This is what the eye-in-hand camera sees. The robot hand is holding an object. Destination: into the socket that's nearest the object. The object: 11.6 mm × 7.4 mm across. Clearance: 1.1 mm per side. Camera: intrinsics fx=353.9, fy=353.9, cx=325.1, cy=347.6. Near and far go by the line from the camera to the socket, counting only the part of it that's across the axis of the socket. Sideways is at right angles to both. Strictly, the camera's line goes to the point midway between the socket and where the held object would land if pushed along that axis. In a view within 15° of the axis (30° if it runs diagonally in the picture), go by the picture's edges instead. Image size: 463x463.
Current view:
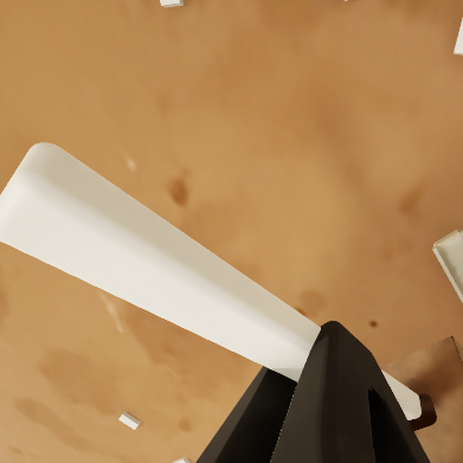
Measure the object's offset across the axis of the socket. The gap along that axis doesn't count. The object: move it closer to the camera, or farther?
Closer
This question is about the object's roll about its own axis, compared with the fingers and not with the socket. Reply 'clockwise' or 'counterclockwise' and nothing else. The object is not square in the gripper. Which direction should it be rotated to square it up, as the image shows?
counterclockwise
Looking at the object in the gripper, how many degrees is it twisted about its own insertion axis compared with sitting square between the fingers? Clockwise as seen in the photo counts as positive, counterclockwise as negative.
7°
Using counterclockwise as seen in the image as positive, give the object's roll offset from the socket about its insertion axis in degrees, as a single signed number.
-6
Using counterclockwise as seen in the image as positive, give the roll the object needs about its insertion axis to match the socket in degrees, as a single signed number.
6
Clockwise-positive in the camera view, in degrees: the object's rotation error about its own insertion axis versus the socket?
6°
